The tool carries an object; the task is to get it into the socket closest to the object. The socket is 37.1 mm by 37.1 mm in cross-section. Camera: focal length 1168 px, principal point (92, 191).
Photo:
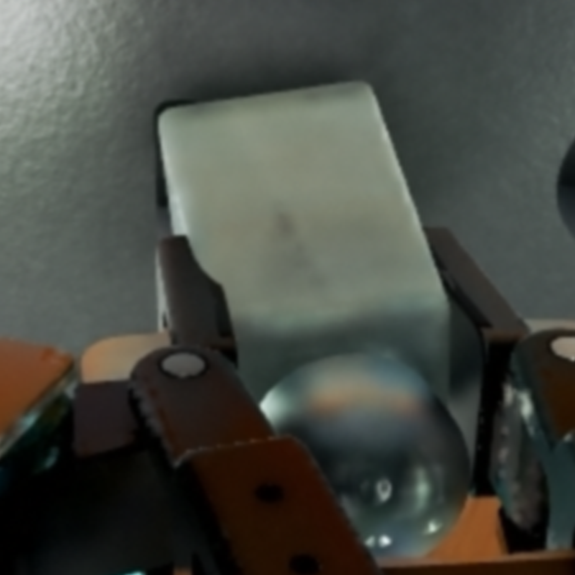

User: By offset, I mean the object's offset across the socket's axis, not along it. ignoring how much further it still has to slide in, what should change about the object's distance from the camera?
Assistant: make it farther

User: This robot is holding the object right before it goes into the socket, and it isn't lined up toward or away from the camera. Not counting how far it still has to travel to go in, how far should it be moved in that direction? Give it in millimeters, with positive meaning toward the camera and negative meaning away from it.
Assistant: -3.0 mm

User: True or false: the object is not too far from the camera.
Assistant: True

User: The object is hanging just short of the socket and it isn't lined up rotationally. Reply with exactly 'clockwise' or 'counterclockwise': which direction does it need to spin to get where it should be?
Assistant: clockwise

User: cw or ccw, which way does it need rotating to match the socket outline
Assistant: cw

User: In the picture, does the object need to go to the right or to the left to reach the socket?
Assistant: It needs to go to the left.

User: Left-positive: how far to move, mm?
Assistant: 1.5 mm
